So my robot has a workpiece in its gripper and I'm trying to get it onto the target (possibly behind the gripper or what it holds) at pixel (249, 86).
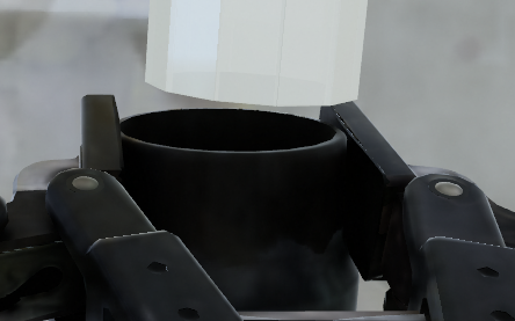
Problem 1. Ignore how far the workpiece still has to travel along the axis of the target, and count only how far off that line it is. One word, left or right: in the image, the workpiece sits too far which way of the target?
left
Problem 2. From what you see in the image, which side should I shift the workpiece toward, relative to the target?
The right
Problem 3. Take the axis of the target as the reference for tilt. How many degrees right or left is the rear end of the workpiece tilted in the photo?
3° right.
